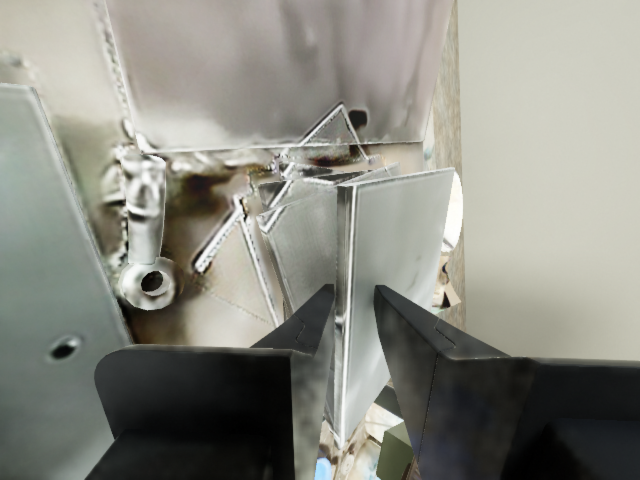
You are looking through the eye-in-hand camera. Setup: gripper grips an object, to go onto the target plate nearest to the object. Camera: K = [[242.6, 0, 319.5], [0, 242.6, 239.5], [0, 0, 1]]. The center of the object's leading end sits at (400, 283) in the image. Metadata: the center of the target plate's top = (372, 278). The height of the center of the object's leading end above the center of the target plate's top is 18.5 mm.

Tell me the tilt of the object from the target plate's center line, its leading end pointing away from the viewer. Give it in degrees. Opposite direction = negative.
-7
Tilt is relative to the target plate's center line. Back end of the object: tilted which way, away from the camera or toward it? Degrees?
Away from the camera, 7°
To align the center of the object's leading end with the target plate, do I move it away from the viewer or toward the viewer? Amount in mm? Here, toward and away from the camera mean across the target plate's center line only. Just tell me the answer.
Toward, 0.5 mm
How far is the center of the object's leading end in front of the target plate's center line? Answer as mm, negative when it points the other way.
-0.5
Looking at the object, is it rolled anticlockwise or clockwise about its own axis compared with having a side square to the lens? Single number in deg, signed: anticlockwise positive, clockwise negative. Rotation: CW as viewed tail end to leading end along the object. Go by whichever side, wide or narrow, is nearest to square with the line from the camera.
+30
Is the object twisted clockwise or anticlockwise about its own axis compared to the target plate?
Clockwise
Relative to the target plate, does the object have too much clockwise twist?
Yes.
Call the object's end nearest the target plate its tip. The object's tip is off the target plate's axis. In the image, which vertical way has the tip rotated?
Up
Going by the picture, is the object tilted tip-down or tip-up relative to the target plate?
tip-up
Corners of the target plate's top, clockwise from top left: (259, 215), (401, 160), (423, 306), (333, 436)
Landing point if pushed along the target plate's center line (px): (373, 279)
